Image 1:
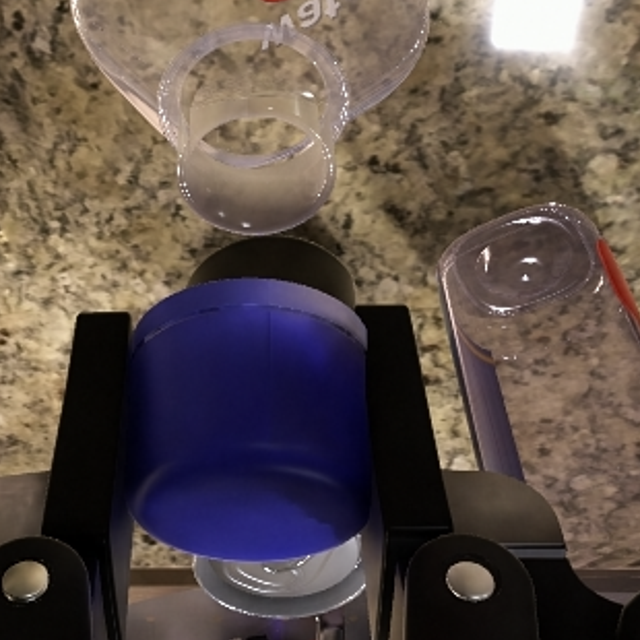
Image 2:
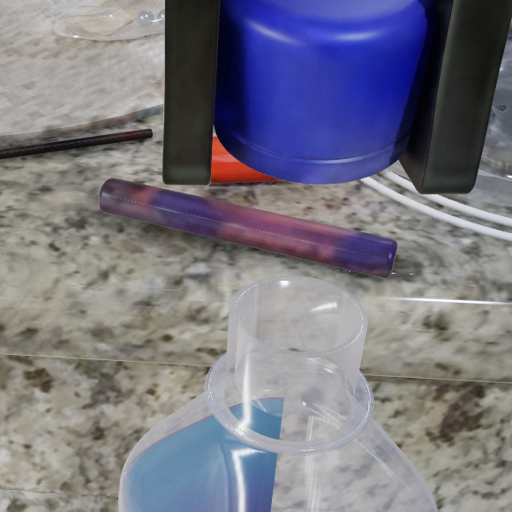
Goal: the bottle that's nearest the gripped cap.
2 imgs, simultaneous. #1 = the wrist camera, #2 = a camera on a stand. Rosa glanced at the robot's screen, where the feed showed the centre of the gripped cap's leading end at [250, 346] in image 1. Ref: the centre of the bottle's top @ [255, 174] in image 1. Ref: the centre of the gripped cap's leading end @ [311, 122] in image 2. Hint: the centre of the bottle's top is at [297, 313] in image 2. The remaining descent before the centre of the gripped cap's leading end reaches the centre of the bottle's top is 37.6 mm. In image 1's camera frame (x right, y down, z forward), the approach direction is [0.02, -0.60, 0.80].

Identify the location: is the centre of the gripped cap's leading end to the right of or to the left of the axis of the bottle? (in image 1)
Left
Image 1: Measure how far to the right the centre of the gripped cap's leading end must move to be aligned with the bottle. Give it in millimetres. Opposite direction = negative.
1.7
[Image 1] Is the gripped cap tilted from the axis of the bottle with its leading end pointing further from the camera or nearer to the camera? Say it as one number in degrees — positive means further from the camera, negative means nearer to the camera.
-12
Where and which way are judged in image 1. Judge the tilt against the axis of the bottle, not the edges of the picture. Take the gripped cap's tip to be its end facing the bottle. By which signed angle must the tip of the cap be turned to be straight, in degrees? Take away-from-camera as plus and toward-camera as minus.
+12°
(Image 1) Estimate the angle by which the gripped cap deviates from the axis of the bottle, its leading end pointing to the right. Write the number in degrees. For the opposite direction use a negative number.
1
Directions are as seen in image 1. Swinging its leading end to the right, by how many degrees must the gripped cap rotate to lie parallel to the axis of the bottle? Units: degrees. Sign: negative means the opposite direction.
-1
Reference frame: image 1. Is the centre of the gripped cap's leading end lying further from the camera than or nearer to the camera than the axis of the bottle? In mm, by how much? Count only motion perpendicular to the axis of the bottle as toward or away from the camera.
Nearer, 0.5 mm
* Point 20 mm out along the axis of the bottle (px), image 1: [259, 258]
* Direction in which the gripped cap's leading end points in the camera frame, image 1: [0.03, -0.75, 0.67]
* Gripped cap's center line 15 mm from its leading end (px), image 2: [322, 35]
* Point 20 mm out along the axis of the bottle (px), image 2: [309, 220]
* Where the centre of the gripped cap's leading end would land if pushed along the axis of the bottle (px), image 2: [288, 312]
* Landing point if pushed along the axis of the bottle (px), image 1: [245, 171]
